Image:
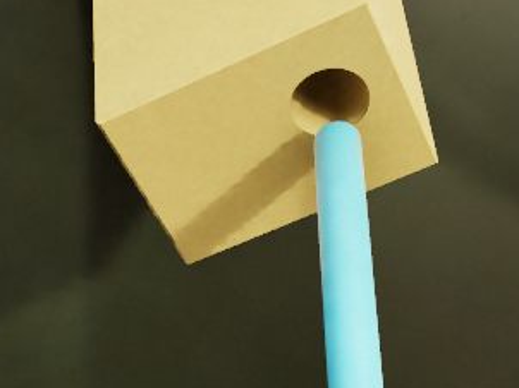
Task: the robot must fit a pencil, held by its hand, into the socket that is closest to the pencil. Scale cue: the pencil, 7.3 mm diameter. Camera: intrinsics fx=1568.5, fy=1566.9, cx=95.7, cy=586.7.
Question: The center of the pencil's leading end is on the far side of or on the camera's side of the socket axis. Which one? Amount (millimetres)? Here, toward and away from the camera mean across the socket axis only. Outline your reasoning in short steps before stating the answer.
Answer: Leading end at (336, 137), socket at (329, 102)
Gap along the axis ≈ 3.3 mm
Pushed straight in, it lands at (334, 124)
Its miss has a component of 22.4 px away from the camera
Scale that way ≈ 5.29 px/mm
Offset = 22.4 / 5.29 = 4.2 mm
So: Far side, 4.2 mm
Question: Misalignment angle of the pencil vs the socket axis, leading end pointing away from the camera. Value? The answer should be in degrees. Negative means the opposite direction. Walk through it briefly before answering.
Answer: If it were straight, the pencil would be seen about 38° from end-on
It's seen about 37° from end-on
Its back end leans 38 - 37 = 1° towards the camera, so its leading end points away from the camera
So: +1
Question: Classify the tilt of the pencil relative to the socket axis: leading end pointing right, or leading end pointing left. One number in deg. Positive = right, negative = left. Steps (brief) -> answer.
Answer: Leading end at (336, 137)
50 mm back along its center line: (353, 365)
If it were straight, that would be at (375, 366)
The difference has a component of 21.4 px left
At about 7.46 px/mm, that's 21.4 / 7.46 = 2.9 mm
Its back end leans asin(2.9 / 50) = 3° that way, so its leading end points right
So: +3
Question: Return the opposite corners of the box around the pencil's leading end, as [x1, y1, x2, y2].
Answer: [313, 118, 360, 156]
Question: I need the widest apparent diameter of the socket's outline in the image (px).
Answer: 82 px
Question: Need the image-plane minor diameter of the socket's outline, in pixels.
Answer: 66 px
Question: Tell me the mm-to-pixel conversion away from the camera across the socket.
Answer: 5.4
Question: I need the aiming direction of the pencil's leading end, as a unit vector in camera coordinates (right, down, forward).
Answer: [0.05, -0.80, 0.60]
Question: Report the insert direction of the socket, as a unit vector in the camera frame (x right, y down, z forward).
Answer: [-0.01, -0.80, 0.60]
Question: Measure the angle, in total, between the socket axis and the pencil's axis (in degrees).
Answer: 3°
